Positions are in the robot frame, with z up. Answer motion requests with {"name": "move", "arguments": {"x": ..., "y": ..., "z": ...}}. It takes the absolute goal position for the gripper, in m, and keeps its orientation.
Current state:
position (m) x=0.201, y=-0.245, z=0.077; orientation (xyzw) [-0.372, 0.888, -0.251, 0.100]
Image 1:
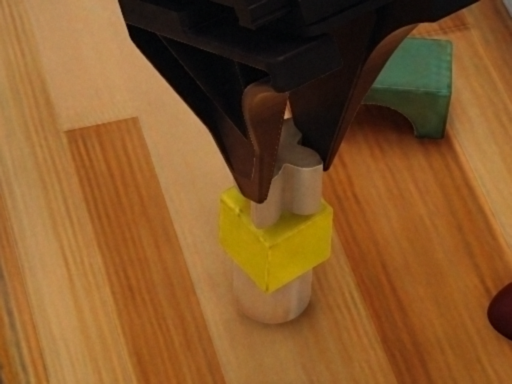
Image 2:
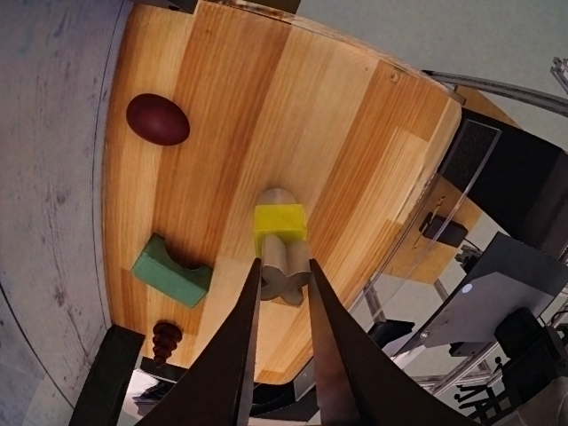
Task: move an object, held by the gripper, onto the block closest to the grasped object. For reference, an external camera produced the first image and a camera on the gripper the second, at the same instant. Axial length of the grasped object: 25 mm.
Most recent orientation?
[-0.372, 0.888, -0.251, 0.100]
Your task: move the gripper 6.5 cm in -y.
{"name": "move", "arguments": {"x": 0.201, "y": -0.310, "z": 0.077}}
